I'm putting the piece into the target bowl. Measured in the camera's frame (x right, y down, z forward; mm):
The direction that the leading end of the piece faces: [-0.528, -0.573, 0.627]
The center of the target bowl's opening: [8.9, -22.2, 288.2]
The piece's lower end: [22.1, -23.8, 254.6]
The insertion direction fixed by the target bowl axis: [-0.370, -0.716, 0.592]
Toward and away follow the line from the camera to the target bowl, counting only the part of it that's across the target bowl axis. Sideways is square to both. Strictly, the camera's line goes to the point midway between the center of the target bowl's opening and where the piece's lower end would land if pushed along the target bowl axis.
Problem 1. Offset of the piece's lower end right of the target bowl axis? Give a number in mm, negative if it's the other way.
15.2

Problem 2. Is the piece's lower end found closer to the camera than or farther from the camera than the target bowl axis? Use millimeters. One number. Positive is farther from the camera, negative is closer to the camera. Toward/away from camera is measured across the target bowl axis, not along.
-22.7

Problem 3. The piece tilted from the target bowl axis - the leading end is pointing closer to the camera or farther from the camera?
farther

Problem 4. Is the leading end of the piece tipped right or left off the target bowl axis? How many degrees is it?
left, 12 degrees
